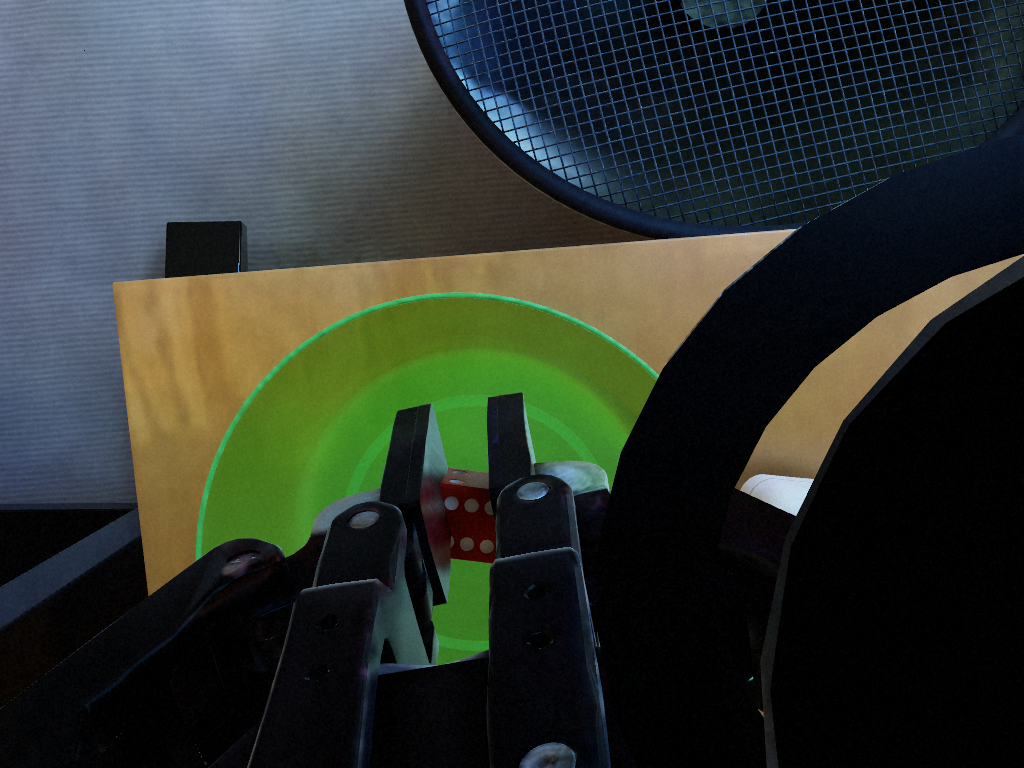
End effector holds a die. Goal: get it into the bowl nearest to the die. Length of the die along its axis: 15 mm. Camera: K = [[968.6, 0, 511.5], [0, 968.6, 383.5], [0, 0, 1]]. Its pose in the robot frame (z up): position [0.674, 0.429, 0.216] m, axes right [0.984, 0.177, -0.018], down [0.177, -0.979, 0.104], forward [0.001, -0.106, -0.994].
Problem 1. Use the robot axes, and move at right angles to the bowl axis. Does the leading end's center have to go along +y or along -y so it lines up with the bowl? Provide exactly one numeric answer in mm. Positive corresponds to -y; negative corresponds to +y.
16.9
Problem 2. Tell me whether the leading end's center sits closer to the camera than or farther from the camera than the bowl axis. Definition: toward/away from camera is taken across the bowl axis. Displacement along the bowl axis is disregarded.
closer
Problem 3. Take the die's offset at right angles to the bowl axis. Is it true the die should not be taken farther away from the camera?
No
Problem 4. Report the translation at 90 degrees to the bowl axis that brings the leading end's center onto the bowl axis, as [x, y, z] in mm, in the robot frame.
[0.7, -16.9, 0.0]
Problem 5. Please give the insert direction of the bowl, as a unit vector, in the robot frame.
[0.00, 0.00, -1.00]
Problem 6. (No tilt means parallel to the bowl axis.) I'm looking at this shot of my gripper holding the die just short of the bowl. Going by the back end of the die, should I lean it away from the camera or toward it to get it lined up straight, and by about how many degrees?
Toward the camera, 2°
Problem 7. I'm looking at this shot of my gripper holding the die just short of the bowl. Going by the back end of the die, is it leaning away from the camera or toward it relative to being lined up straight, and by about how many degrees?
Away from the camera, 2°
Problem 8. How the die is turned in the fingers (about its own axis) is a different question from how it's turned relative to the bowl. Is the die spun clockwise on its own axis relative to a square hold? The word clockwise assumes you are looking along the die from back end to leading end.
yes
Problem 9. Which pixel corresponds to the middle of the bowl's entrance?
(466, 568)
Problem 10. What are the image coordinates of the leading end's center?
(473, 504)
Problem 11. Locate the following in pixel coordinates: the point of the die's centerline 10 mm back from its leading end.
(470, 518)
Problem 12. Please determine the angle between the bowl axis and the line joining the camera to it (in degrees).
17
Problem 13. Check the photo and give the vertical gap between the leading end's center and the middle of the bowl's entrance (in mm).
11.1
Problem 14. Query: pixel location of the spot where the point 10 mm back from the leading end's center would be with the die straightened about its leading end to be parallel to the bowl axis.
(470, 516)
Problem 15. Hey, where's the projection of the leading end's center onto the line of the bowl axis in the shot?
(463, 584)
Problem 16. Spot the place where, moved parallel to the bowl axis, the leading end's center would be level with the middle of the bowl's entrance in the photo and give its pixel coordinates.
(476, 493)
